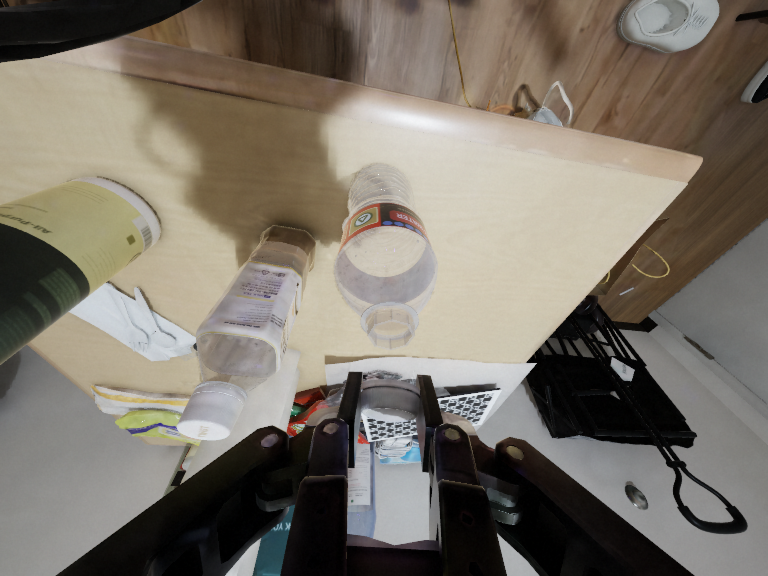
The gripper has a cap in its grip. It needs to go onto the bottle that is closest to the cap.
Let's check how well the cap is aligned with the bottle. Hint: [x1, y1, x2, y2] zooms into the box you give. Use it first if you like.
[270, 280, 450, 460]
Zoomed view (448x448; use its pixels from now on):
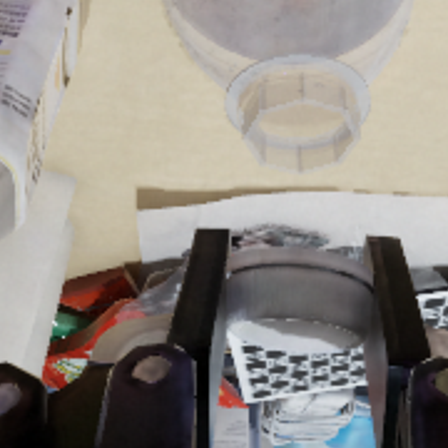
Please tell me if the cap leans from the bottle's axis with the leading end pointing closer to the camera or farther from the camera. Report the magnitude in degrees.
8° closer
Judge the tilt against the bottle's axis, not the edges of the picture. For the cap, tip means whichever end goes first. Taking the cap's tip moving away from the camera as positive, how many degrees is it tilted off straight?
-8°
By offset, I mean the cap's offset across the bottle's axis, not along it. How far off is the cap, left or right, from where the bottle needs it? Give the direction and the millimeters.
3 mm left
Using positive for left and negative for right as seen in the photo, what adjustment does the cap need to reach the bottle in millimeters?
-3 mm
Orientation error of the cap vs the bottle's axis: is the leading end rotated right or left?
Right
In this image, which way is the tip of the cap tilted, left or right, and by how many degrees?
Right, 5 degrees
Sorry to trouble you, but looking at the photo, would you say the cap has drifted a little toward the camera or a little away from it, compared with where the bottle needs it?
away
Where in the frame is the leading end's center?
(297, 271)
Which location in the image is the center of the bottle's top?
(302, 139)
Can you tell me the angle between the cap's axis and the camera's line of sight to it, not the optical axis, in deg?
70
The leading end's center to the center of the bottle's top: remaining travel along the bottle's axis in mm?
20 mm
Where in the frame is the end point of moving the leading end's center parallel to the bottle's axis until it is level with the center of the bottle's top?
(292, 183)
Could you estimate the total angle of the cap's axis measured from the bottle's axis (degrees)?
9
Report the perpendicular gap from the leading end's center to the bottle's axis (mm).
15
